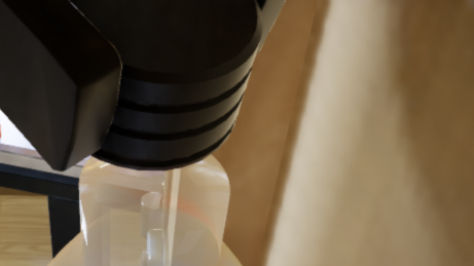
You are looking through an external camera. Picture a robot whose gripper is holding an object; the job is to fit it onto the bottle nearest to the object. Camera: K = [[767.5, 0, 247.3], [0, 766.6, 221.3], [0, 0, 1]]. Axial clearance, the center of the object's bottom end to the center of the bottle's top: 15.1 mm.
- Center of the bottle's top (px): (155, 184)
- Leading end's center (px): (142, 96)
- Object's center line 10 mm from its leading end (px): (150, 48)
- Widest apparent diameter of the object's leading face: 195 px
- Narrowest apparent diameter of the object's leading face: 138 px
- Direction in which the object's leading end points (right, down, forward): [-0.22, 0.57, 0.79]
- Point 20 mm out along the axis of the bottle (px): (161, 90)
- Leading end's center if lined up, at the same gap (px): (160, 115)
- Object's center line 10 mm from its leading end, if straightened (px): (144, 42)
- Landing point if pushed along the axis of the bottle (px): (139, 166)
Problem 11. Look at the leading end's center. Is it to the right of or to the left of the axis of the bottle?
Left
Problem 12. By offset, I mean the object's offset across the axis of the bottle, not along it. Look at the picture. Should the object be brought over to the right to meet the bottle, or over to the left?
right
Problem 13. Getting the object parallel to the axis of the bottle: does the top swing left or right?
Left
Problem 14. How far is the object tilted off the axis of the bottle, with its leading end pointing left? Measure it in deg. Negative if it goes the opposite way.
5
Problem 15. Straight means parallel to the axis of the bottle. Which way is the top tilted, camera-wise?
Toward the camera.
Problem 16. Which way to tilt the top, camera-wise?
Away from the camera.
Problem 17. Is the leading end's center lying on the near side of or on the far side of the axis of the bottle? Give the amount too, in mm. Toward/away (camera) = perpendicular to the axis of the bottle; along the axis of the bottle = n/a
4.2 mm to the far side
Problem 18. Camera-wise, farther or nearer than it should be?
Farther
